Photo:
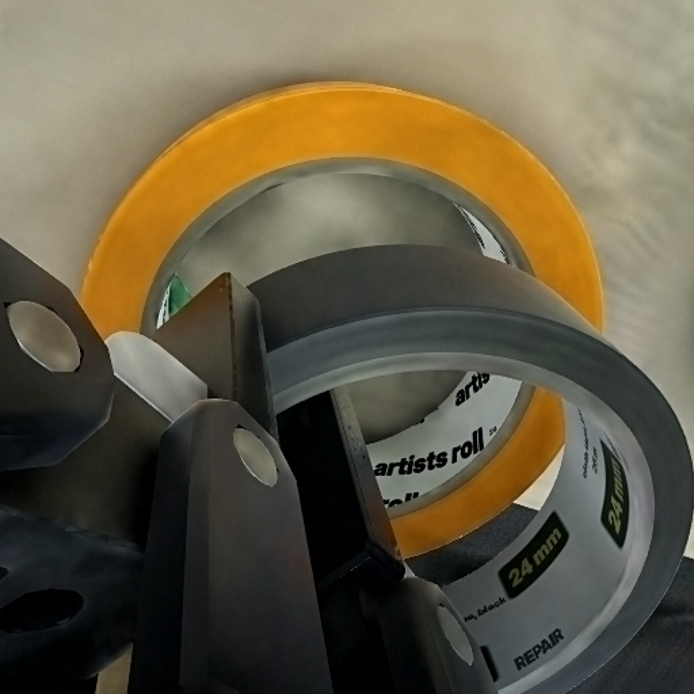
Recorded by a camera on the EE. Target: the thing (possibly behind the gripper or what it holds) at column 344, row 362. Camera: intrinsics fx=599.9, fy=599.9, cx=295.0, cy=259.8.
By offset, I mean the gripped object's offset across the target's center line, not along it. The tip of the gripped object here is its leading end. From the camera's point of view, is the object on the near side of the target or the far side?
The far side.
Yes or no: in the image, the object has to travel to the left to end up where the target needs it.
Yes
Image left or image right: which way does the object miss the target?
Image right
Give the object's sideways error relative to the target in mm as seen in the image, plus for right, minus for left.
+1 mm
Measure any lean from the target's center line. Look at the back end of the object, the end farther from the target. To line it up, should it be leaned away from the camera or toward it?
Toward it
